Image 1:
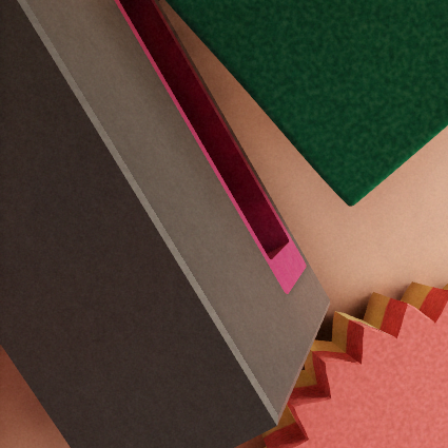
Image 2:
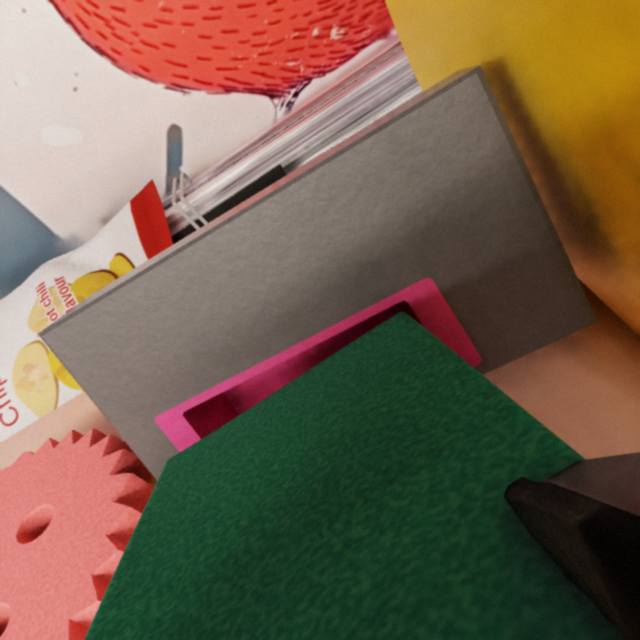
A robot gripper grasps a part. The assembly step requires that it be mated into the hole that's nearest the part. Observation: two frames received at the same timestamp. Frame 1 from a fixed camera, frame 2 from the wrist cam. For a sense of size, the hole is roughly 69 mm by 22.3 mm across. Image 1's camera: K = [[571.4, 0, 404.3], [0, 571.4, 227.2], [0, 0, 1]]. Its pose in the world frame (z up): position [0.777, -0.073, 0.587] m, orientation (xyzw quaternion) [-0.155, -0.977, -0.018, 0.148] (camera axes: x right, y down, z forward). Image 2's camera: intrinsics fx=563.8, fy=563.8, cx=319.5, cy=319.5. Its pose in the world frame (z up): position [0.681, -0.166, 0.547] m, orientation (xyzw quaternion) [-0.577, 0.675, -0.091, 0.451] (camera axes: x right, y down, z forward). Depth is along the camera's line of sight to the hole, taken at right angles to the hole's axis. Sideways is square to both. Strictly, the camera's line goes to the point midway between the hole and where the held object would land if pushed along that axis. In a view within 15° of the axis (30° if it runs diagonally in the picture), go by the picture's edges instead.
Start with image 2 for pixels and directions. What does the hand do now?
Swing the part's rear end 6° left and 12° away from the camera, pivoting on its leading end. Twist it 2° clockwise, as seen from its rear end. Move the part 0.7 mm left. Then guide it straight in.
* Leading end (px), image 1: (253, 86)
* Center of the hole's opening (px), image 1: (204, 118)
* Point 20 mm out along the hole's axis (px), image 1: (281, 75)
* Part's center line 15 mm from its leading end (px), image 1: (302, 40)
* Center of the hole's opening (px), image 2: (310, 391)
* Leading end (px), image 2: (309, 417)
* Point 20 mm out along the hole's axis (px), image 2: (303, 434)
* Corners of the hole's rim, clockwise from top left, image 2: (181, 413), (408, 295), (449, 368), (226, 473)
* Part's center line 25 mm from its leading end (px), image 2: (314, 464)
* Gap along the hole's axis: 13.3 mm
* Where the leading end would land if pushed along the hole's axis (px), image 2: (313, 390)
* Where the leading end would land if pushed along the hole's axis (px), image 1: (202, 115)
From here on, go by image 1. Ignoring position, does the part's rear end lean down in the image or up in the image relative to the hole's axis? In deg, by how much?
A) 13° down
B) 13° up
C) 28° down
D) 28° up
B
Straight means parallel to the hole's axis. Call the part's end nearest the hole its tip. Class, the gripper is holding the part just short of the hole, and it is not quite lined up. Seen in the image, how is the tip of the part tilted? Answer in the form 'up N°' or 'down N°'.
down 13°
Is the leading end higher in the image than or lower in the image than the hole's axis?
Higher
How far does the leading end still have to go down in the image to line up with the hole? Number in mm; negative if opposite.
0.8
